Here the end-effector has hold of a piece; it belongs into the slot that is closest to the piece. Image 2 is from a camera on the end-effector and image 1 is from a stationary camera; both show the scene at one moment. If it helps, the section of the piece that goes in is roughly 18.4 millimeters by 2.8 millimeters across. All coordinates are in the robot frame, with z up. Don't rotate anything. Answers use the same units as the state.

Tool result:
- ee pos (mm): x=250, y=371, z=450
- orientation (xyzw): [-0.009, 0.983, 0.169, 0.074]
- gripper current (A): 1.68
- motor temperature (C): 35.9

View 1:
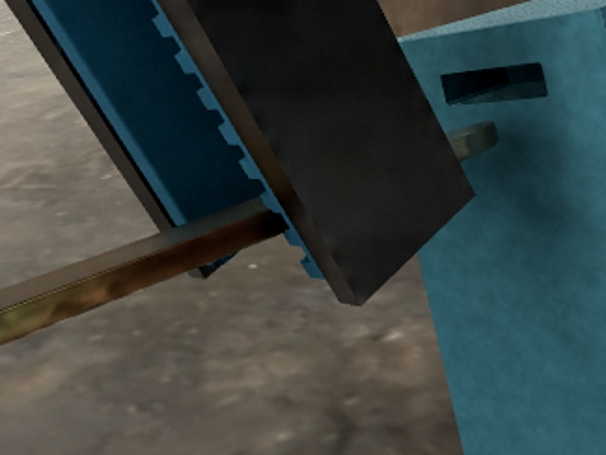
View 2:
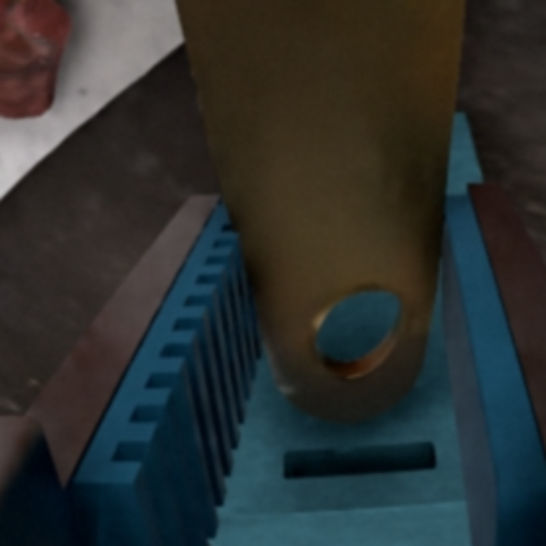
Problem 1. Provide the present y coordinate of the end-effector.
371 mm

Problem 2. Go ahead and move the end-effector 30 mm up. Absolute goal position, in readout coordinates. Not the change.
x=250, y=371, z=480

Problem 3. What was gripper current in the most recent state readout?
1.68 A
